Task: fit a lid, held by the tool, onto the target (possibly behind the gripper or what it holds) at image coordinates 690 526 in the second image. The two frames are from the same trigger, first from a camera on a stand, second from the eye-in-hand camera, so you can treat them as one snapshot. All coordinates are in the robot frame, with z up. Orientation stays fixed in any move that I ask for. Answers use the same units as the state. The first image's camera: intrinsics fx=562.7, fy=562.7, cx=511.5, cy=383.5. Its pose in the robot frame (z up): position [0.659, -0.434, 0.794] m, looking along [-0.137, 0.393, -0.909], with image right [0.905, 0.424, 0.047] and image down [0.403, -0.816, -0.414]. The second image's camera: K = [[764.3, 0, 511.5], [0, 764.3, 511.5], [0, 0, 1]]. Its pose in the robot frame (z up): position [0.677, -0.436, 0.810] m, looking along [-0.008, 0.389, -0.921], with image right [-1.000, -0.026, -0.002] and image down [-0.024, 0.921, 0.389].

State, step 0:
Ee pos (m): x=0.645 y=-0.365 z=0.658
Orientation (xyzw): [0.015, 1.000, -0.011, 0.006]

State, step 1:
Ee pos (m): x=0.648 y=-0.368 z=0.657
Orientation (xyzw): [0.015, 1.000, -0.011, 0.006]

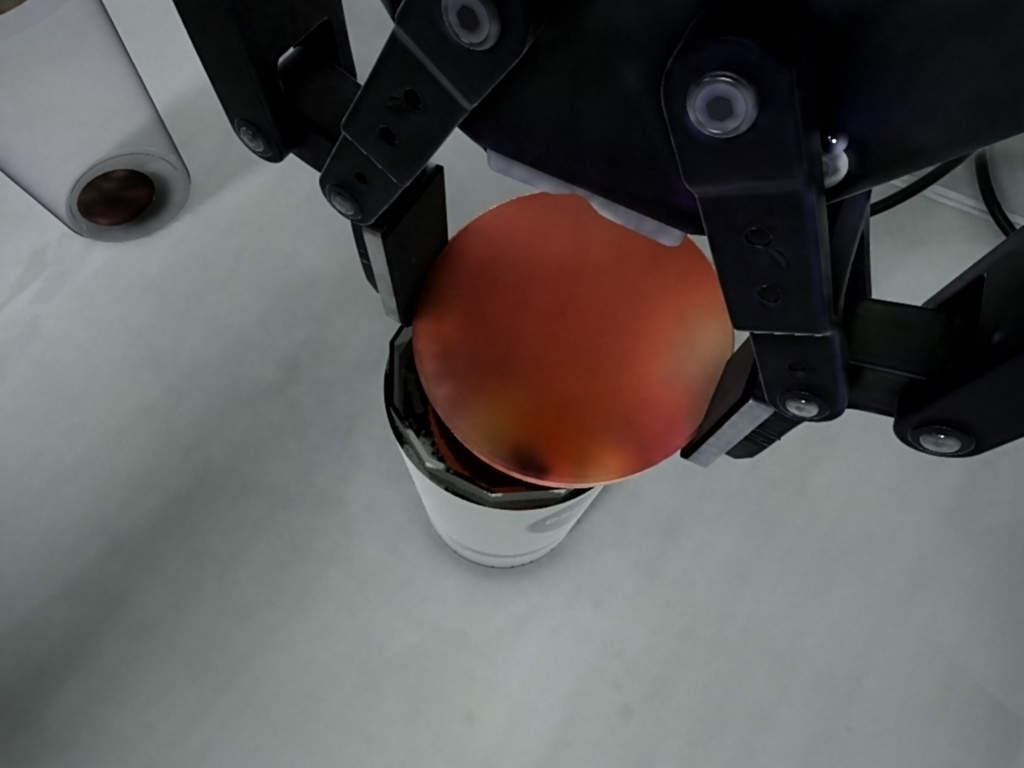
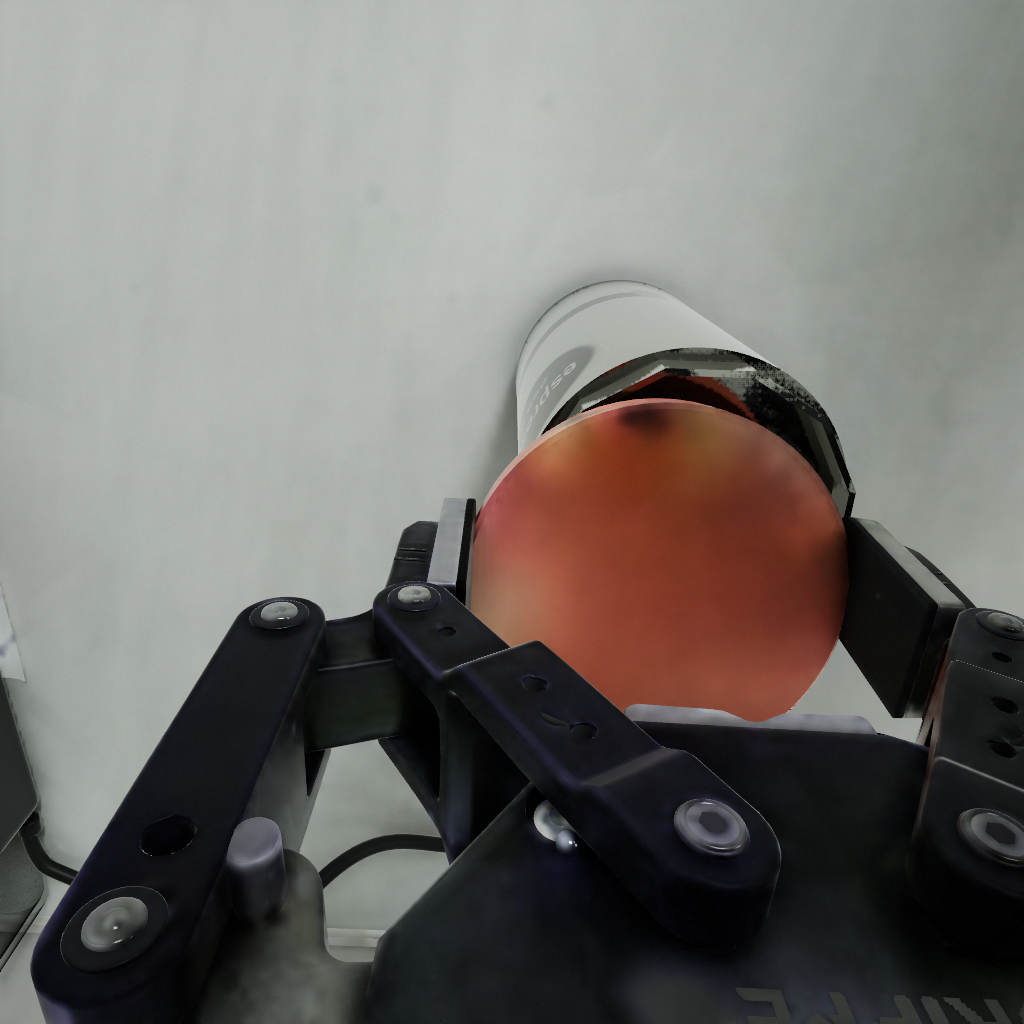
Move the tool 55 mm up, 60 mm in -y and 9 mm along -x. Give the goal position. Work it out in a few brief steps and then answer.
Now at x=0.648 y=-0.368 z=0.657
Move by x=-0.009 y=-0.060 z=0.055
x: 0.648 - 0.009 = 0.639
y: -0.368 - 0.060 = -0.428
z: 0.657 + 0.055 = 0.712
Answer: x=0.639 y=-0.428 z=0.712
